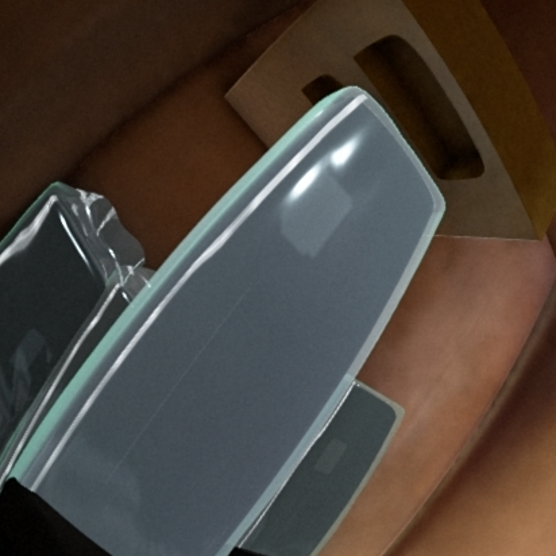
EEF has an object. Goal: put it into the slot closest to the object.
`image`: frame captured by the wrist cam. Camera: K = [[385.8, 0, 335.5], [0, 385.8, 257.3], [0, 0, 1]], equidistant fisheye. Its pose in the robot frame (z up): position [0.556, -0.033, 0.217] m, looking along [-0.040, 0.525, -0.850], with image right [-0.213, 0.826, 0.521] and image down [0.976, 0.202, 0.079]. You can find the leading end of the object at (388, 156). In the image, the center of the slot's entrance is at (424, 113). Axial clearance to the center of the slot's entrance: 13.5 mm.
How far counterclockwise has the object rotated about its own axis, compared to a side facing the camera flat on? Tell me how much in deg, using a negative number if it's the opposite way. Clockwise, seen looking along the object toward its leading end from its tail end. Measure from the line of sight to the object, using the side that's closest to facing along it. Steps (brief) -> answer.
Across its leading end, its midline runs from (338, 90) to (431, 214)
Square to the camera, that would run from (323, 106) to (452, 207)
So it's rolled about 24° clockwise
Final answer: -24

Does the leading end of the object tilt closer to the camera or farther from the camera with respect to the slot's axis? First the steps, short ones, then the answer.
Leading end at (388, 156)
50 mm back along its center line: (291, 280)
If it were straight, that would be at (283, 276)
The difference has a component of 1.9 px closer to the camera
At about 0.71 px/mm, that's 1.9 / 0.71 = 2.7 mm
Its tail end leans asin(2.7 / 50) = 3° that way, so its leading end points farther from the camera
Final answer: Farther

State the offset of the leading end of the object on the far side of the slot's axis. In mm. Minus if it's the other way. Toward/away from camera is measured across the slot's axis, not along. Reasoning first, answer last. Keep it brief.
Leading end at (388, 156), slot at (424, 113)
Gap along the axis ≈ 13.5 mm
Pushed straight in, it lands at (411, 131)
Its miss has a component of 22.0 px farther from the camera
Scale that way ≈ 2.01 px/mm
Offset = 22.0 / 2.01 = 10.9 mm
Final answer: +10.9

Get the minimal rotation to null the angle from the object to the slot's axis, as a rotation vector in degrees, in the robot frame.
[2, 3, -1]

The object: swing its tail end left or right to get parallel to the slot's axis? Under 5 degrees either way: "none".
none

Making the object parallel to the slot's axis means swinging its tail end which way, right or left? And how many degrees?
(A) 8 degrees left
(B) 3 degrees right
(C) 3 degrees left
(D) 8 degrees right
C

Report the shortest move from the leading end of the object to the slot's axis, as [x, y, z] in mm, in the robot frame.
[-2.5, -4.1, 9.9]
